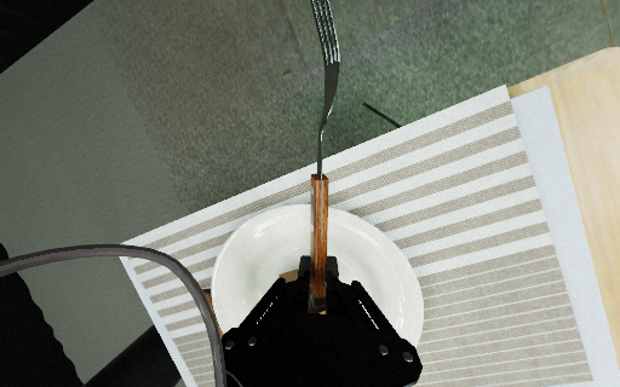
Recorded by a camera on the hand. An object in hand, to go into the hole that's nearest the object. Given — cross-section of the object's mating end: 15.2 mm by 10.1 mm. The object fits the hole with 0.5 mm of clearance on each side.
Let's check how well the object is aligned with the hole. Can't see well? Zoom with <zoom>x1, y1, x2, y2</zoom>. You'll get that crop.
<zoom>240, 200, 370, 330</zoom>
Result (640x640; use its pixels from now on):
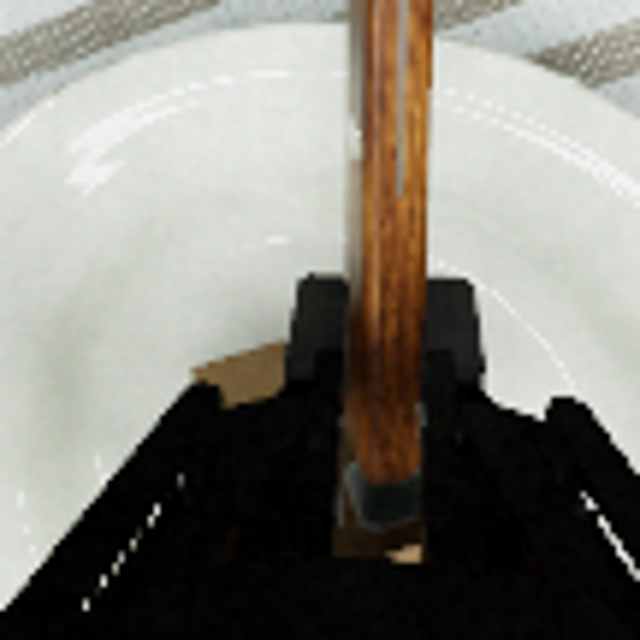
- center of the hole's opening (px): [388, 486]
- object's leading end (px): [382, 454]
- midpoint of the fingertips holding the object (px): [385, 298]
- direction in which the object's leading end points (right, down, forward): [0.00, 0.91, 0.41]
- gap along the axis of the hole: 4.1 mm
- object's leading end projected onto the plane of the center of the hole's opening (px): [387, 475]
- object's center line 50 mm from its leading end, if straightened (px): [317, 171]

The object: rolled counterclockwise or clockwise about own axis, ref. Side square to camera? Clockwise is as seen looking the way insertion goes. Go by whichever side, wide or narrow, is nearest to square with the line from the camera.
counterclockwise

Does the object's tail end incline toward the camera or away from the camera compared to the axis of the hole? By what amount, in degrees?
toward, 17.7°

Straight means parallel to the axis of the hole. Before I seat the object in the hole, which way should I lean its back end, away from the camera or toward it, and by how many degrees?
Away from the camera, by 17.7 degrees.

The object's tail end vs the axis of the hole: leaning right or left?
right

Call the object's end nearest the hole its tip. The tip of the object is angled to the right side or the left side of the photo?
It is angled to the left side.

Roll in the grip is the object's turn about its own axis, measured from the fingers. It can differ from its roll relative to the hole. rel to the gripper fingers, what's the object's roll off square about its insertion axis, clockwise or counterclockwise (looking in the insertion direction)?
counterclockwise

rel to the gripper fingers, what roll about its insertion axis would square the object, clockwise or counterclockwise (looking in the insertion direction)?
clockwise
